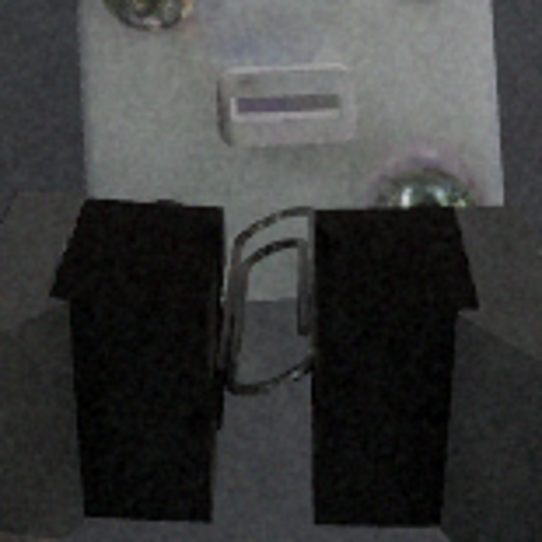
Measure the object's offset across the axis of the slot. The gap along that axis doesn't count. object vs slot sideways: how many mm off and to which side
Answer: 1 mm, left
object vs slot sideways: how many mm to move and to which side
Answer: 1 mm, right
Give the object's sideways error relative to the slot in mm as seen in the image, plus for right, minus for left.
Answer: -1 mm
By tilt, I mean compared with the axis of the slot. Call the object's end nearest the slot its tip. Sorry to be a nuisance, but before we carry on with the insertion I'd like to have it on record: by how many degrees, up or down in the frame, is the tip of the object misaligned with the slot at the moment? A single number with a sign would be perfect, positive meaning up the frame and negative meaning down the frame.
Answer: +7°
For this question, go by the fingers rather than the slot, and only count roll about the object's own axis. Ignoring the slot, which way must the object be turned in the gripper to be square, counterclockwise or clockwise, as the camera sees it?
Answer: It must be turned clockwise in the gripper.
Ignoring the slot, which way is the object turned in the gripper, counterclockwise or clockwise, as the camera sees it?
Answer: It's turned counterclockwise in the gripper.
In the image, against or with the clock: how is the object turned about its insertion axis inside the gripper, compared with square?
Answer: against the clock
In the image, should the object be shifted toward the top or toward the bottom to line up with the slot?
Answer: Toward the top
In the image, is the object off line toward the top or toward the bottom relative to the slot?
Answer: Toward the bottom
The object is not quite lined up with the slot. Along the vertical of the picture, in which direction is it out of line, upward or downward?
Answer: Downward
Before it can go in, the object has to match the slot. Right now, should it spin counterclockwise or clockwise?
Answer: clockwise
